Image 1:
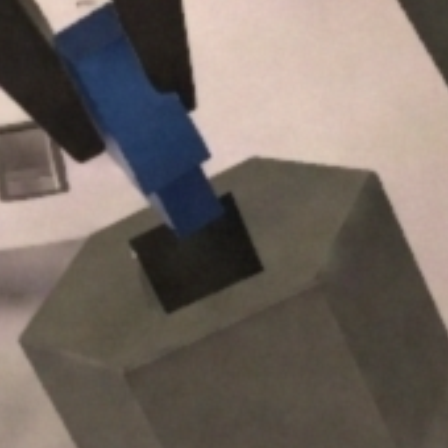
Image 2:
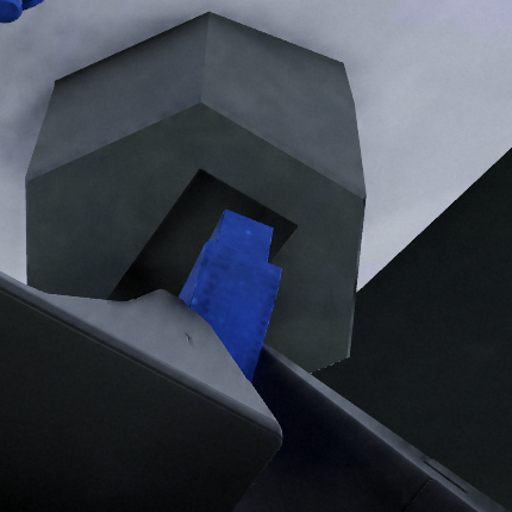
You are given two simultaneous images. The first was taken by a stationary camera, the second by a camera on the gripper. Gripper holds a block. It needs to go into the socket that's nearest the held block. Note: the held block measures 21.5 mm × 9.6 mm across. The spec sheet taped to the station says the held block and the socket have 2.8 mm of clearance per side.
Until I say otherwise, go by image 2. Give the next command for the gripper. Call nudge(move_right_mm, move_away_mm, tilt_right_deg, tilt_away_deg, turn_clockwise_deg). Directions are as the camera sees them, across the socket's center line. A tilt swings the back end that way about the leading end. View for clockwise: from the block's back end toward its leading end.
nudge(-3.6, 4.1, 5, -8, 10)
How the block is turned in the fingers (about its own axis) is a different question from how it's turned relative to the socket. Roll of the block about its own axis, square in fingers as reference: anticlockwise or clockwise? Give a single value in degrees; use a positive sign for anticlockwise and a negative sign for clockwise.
+10.1
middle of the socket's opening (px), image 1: (192, 254)
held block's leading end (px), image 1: (176, 197)
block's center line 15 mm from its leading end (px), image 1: (129, 106)
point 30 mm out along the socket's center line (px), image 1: (91, 52)
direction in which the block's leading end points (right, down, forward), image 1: [0.45, 0.72, 0.52]
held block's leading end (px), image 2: (221, 271)
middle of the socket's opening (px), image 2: (193, 272)
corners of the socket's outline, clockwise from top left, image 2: (200, 168), (298, 225), (187, 370), (91, 318)
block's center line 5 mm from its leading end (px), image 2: (216, 296)
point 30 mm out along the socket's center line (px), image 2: (181, 410)
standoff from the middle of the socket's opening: 5.9 mm
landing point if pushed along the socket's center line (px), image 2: (222, 247)
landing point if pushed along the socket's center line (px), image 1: (195, 234)
